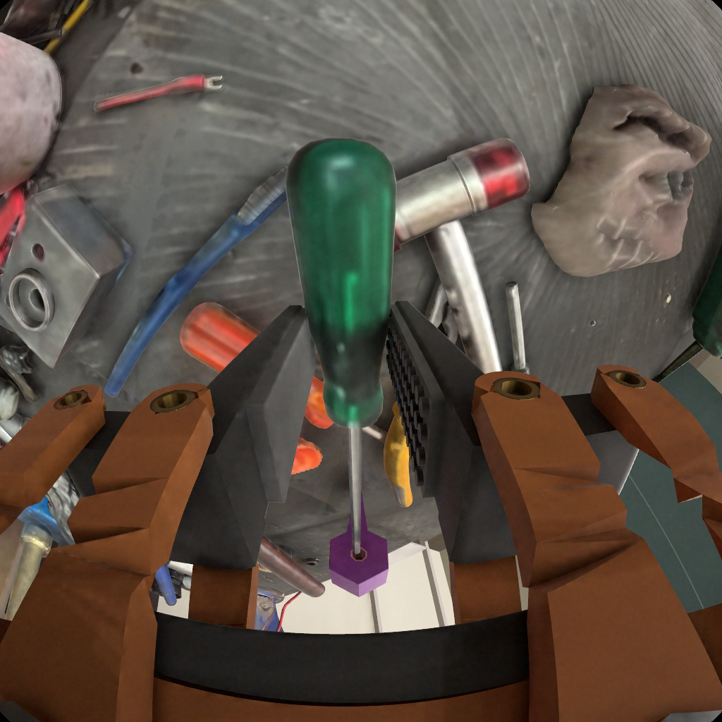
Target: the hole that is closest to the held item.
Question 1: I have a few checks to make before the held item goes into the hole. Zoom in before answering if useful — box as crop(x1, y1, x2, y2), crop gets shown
crop(300, 520, 400, 620)
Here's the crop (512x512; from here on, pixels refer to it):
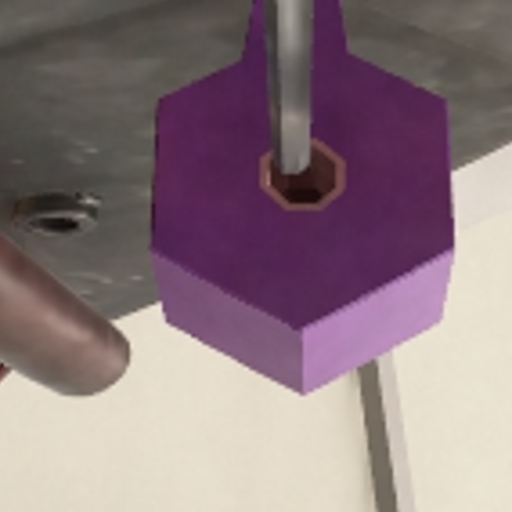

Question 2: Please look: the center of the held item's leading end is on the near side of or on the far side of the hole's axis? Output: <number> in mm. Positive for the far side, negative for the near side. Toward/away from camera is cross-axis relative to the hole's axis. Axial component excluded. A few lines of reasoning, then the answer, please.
Leading end at [291, 158], hole at [302, 174]
Gap along the axis ≈ 9.5 mm
Pushed straight in, it lands at [292, 185]
Its miss has a component of 11.3 px to the near side
Scale that way ≈ 6.52 px/mm
Offset = 11.3 / 6.52 = 1.7 mm
Answer: -1.7

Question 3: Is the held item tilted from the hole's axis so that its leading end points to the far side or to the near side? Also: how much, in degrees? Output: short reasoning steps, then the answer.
If it were straight, the held item would be seen about 23° from end-on
It's seen about 22° from end-on
Its back end leans 23 - 22 = 1° to the near side, so its leading end points to the far side
Answer: 1° to the far side
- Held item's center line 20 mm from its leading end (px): [286, 99]
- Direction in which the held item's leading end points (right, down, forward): [0.02, 0.80, 0.59]
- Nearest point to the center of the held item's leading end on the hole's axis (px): [302, 147]
